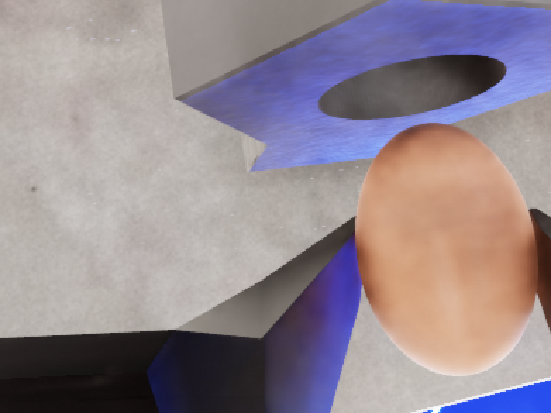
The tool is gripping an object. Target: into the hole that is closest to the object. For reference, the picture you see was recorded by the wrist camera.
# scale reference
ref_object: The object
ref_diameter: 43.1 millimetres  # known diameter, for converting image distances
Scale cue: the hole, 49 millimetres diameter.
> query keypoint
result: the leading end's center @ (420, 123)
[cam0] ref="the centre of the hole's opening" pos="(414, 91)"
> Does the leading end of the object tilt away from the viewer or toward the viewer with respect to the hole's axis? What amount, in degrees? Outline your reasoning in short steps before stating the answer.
If it were straight, the object would be seen about 77° from end-on
It's seen about 88° from end-on
Its tail end leans 88 - 77 = 11° away from the viewer, so its leading end points toward the viewer
So: toward, 11°

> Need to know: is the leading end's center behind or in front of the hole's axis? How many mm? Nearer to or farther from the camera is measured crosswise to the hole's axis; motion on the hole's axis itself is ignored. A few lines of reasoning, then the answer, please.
Leading end at (420, 123), hole at (414, 91)
Gap along the axis ≈ 10.3 mm
Pushed straight in, it lands at (411, 83)
Its miss has a component of 8.3 px toward the viewer
Scale that way ≈ 1.14 px/mm
Offset = 8.3 / 1.14 = 7.3 mm
So: in front, 7.3 mm
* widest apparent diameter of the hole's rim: 192 px
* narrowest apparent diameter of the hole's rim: 54 px
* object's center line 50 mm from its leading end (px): (463, 323)
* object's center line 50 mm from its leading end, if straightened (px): (464, 334)
